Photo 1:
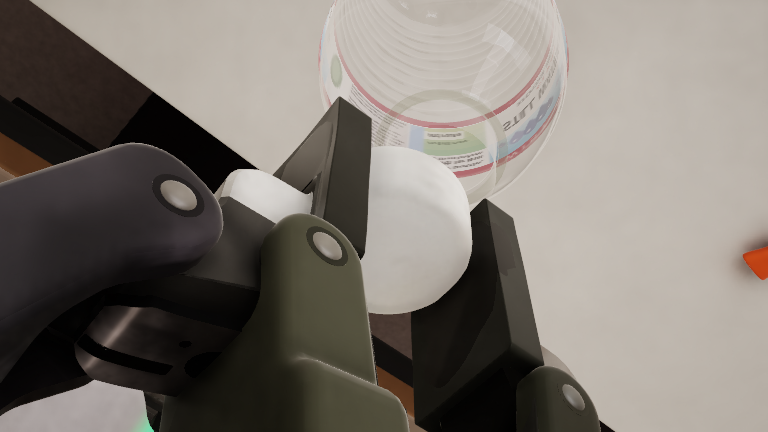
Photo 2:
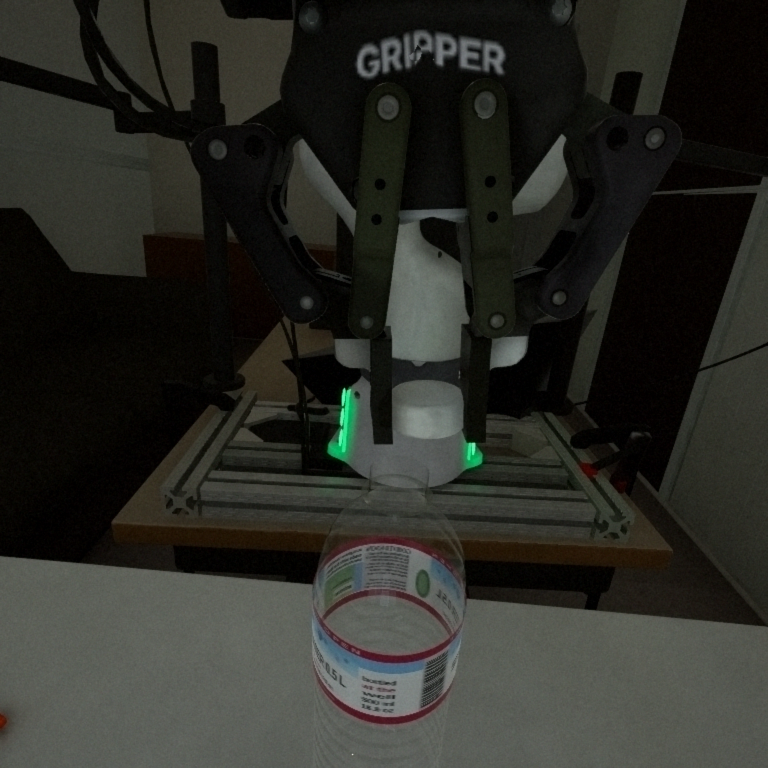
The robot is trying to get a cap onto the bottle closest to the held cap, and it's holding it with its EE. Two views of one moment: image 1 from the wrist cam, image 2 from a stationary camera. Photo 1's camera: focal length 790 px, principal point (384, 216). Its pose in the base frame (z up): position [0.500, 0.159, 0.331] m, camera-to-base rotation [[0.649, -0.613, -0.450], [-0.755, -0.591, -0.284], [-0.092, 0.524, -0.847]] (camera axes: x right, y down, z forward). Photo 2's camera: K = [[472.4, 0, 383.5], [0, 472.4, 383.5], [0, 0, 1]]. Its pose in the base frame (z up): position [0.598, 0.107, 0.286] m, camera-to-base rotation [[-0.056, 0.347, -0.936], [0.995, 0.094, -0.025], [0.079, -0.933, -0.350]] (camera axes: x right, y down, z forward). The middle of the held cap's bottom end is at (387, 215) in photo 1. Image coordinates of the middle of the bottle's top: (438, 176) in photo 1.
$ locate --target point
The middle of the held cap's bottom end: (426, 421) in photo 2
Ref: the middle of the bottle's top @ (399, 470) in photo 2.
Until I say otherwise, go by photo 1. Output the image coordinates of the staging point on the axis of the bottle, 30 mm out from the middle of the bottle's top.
(432, 264)

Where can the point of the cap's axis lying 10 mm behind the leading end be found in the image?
(387, 249)

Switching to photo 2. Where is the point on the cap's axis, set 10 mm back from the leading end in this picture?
(426, 396)

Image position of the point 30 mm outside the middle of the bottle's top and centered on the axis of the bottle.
(407, 396)

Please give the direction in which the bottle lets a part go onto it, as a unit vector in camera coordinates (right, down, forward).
[-0.08, 0.93, 0.35]

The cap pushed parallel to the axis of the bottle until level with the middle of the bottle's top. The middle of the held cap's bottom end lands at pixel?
(420, 467)

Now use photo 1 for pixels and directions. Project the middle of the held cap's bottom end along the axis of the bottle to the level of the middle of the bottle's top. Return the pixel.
(396, 163)

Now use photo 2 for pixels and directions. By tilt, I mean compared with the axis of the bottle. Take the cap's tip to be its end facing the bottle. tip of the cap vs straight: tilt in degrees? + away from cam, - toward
+2°

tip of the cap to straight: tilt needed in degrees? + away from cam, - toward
-2°

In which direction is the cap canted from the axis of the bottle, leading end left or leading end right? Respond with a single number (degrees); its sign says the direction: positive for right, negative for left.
5

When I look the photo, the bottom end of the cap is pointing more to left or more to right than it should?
right

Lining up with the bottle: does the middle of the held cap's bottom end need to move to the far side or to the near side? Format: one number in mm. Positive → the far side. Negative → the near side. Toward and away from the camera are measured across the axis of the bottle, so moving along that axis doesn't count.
-4.0

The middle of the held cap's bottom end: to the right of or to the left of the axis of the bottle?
Right

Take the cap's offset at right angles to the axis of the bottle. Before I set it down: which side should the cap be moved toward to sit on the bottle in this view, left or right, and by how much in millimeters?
Left, 7.7 millimeters

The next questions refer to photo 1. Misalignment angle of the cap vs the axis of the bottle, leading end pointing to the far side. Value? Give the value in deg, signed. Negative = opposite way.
-2

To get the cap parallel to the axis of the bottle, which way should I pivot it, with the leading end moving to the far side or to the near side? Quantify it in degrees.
Far side, 2°
